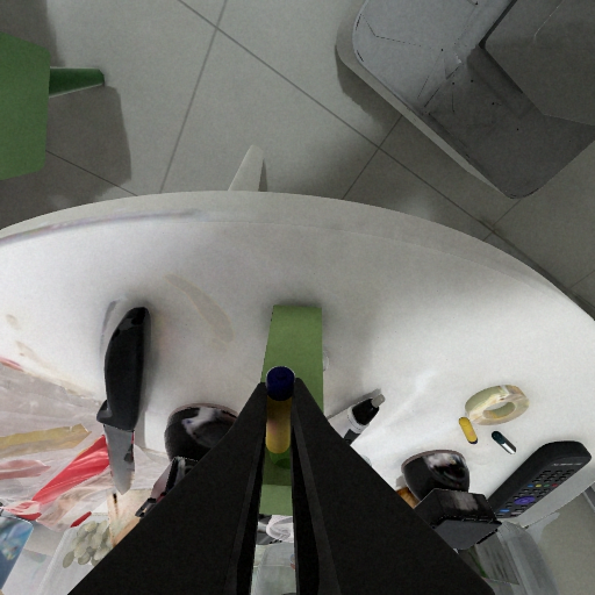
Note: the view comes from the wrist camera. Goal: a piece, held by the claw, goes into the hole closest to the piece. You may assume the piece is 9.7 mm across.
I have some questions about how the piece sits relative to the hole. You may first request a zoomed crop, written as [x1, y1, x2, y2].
[230, 360, 350, 480]
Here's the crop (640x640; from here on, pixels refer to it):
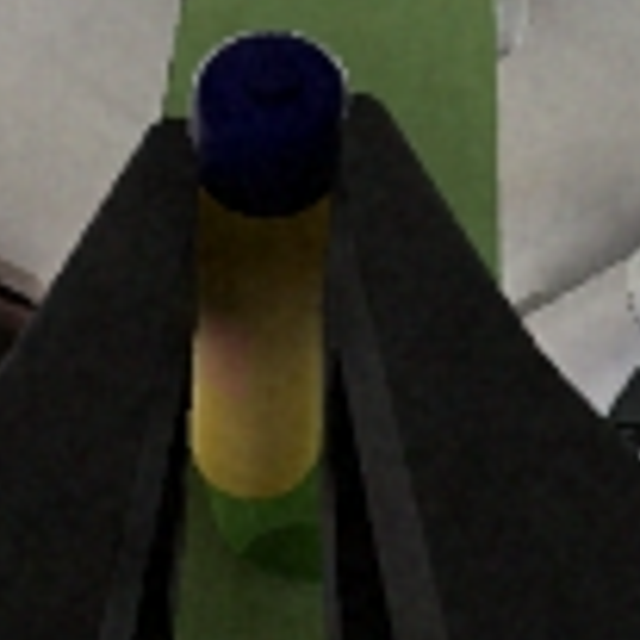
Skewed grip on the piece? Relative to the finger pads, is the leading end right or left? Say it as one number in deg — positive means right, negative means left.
0
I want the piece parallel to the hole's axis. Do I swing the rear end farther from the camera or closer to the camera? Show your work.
If it were straight, the piece would be seen about 27° from end-on
It's seen about 29° from end-on
Its rear end leans 29 - 27 = 2° farther from the camera, so its leading end points closer to the camera
So: Closer
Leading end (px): (255, 440)
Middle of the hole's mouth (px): (309, 477)
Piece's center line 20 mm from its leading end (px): (262, 283)
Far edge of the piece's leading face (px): (257, 380)
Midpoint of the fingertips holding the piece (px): (263, 178)
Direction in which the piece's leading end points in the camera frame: [-0.06, 0.81, 0.58]
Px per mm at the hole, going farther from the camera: 13.0
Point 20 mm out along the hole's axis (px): (314, 339)
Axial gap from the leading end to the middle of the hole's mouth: 4.1 mm
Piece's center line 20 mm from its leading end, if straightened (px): (255, 295)
